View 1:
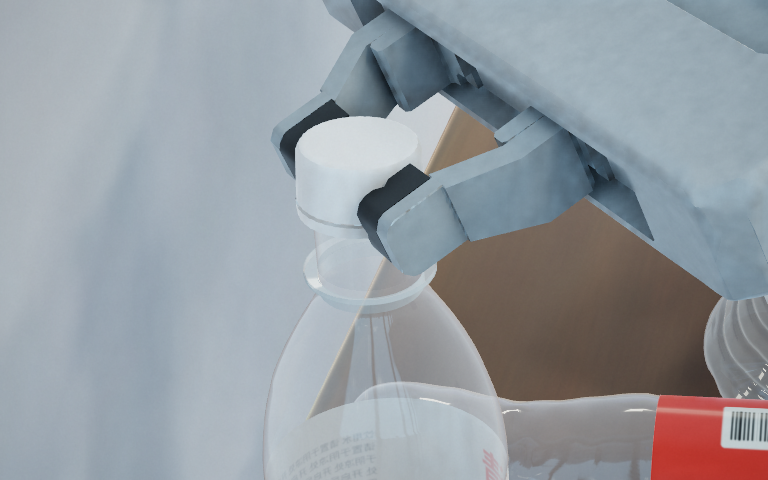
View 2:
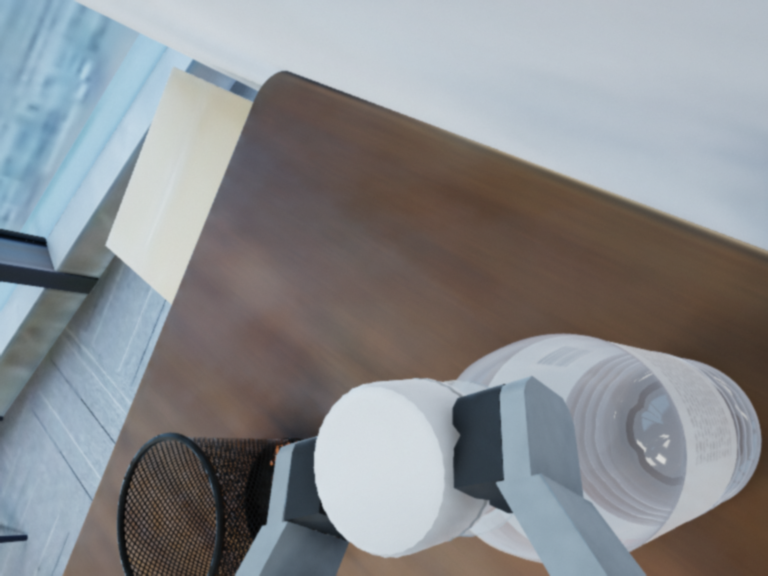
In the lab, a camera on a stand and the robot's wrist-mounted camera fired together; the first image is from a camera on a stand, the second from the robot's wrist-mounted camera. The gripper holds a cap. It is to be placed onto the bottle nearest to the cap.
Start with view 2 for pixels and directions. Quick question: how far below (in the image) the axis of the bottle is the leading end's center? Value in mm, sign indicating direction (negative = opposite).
0
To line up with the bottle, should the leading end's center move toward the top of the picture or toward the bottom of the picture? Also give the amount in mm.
0 mm
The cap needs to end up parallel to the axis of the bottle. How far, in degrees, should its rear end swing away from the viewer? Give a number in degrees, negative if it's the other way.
1
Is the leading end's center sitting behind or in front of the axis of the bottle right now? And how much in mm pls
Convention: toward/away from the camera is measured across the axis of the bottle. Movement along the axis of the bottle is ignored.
2 mm in front
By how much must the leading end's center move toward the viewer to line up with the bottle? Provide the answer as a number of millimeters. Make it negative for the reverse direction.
-2
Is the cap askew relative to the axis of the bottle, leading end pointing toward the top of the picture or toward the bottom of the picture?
up
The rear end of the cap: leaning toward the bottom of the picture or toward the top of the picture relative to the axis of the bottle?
down
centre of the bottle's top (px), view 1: [369, 262]
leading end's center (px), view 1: [360, 208]
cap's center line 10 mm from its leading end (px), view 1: [359, 172]
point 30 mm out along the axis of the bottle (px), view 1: [361, 156]
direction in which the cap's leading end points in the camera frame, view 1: [0.02, 0.87, 0.49]
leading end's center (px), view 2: [429, 457]
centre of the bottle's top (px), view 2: [456, 456]
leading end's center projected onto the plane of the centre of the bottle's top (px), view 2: [466, 453]
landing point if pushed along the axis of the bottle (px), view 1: [364, 258]
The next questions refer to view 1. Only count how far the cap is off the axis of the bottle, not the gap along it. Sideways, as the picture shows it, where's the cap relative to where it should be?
Too far left
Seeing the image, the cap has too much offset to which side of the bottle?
The left
